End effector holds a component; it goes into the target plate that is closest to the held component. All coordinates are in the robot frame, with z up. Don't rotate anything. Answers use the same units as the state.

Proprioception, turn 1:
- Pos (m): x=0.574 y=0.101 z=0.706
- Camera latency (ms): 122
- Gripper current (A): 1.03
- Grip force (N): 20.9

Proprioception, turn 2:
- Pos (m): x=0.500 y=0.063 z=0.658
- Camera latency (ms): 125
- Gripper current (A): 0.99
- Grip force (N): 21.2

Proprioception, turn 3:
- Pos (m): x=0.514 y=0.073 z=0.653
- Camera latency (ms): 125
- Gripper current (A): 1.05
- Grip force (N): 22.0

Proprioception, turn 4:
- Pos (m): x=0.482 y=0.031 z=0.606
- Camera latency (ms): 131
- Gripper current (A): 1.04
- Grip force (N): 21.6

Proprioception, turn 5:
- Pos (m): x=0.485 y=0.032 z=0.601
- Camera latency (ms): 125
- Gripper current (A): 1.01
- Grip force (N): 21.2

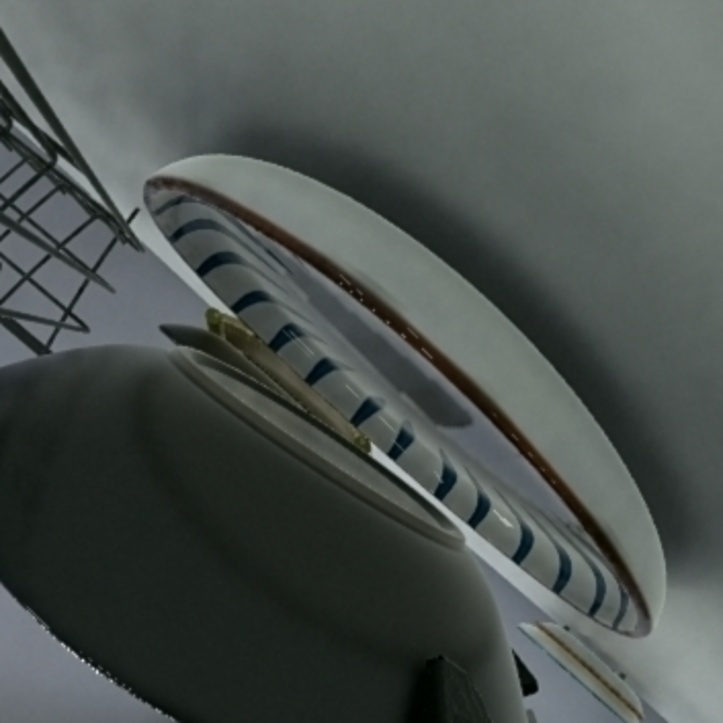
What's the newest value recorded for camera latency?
125 ms
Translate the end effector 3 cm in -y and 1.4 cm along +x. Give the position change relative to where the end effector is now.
x=0.014 y=-0.030 z=0.000
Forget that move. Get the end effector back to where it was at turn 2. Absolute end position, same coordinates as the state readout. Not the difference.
x=0.500 y=0.063 z=0.658
